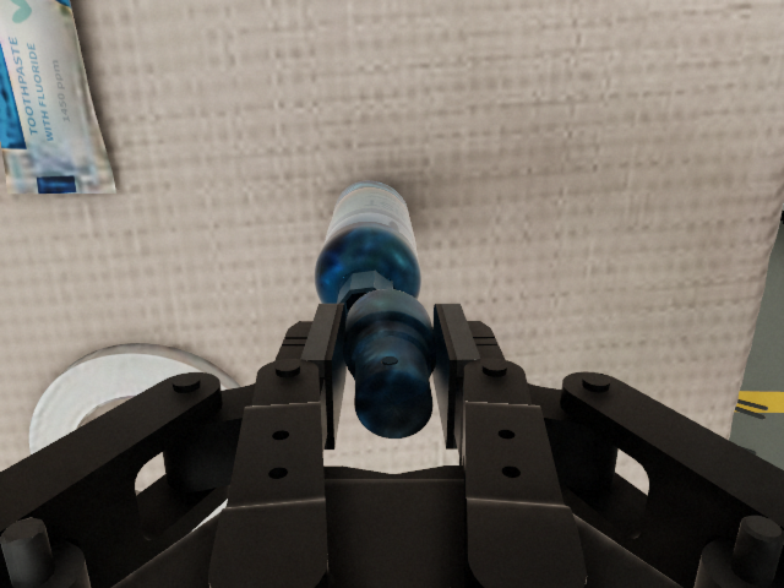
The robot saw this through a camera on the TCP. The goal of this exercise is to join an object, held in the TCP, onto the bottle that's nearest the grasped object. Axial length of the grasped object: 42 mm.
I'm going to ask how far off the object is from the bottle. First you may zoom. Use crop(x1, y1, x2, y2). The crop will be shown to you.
crop(290, 270, 480, 460)
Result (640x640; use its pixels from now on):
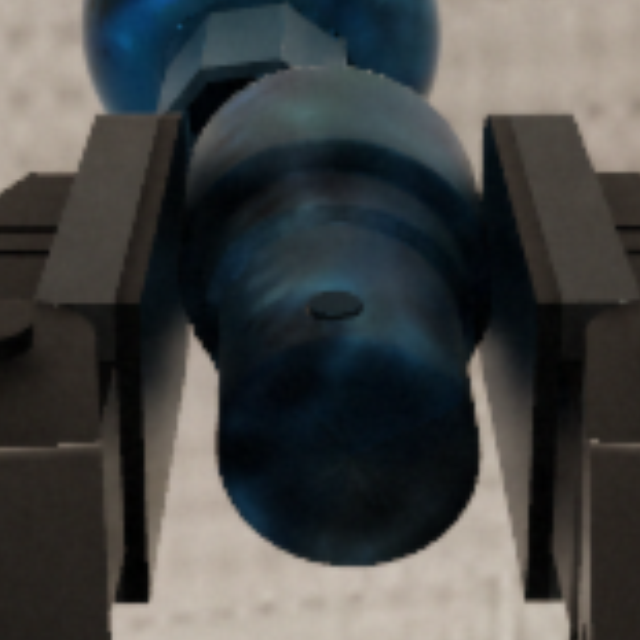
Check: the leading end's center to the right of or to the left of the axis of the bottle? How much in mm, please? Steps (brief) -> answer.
Leading end at x=332, y=195, bottle at x=254, y=155
Gap along the axis ≈ 14.1 mm
Pushed straight on, it lands at x=330, y=133
Its miss has a component of 75.5 px to the right
Scale that way ≈ 10.99 px/mm
Offset = 75.5 / 10.99 = 6.9 mm
Answer: Right, 6.9 mm
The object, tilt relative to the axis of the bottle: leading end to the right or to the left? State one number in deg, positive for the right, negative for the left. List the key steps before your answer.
Leading end at x=332, y=195
30 mm back along its center line: x=332, y=368
If it were straight, that would be at x=336, y=363
The difference has a component of 3.6 px to the left
At about 14.24 px/mm, that's 3.6 / 14.24 = 0.3 mm
Its rear end leans asin(0.3 / 30) = 1° that way, so its leading end points to the right
Answer: +1
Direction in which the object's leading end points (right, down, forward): [-0.01, -0.35, 0.93]
